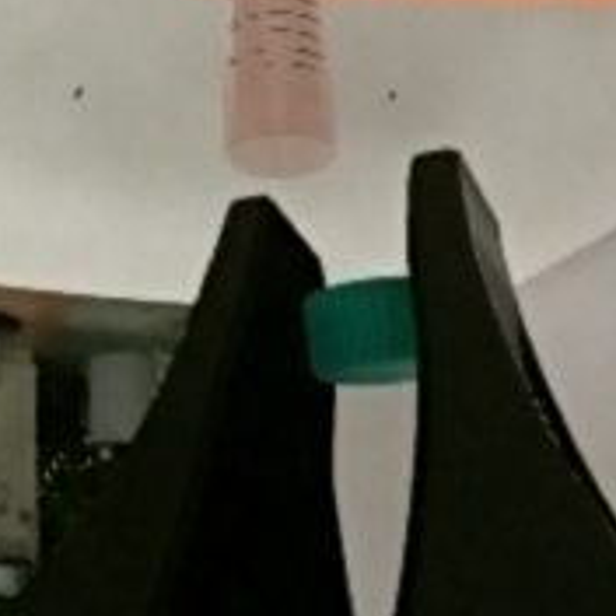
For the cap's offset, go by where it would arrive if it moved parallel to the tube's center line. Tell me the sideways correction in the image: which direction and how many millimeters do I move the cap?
Left, 12.4 mm
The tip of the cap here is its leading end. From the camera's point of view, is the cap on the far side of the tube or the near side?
The near side
